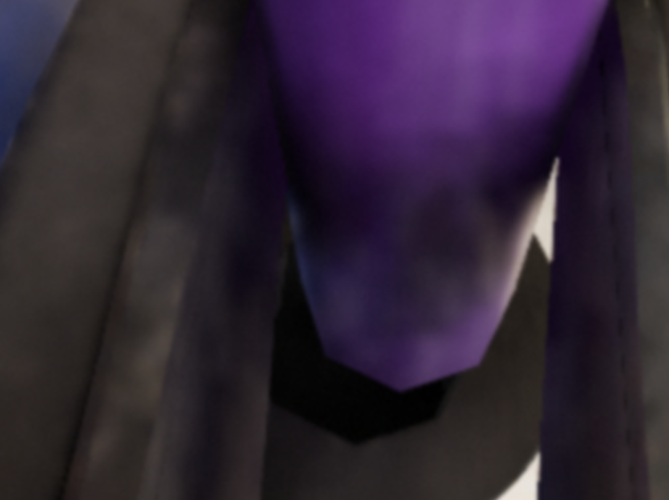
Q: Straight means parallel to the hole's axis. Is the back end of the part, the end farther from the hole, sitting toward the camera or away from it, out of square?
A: Toward the camera
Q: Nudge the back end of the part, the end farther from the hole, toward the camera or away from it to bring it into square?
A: Away from it
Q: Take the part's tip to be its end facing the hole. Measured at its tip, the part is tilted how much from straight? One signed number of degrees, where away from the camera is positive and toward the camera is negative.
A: +4°
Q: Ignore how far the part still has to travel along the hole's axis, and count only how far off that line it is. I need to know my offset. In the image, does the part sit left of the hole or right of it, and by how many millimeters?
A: Right of it, 2 mm
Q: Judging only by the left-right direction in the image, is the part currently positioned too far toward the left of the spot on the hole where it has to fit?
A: No
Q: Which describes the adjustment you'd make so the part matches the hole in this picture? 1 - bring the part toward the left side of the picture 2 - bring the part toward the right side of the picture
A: 1
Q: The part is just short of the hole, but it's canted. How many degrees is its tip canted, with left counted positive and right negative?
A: -5°
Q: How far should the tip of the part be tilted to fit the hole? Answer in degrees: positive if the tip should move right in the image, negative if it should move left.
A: -5°
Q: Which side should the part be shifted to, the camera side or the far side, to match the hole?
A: The camera side, 3 mm.
